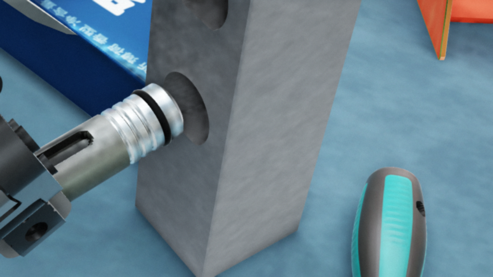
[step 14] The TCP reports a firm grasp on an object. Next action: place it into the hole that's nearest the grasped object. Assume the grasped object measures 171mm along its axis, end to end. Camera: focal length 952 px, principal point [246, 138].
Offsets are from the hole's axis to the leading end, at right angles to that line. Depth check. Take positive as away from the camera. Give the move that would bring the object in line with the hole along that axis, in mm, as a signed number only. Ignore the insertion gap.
+3.1

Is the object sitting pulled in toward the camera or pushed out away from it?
Pulled in toward the camera, 3.1 mm.

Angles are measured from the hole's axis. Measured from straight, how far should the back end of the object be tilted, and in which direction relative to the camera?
8°, toward the camera

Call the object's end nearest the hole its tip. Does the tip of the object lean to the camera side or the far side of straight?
It leans to the camera side, by 8°.

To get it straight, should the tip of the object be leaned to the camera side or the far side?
Lean it 8° to the far side.

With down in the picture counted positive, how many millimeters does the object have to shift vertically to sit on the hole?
2.4 mm

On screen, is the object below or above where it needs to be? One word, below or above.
above

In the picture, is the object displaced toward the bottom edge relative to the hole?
No

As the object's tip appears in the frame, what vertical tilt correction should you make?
Tip tilted down
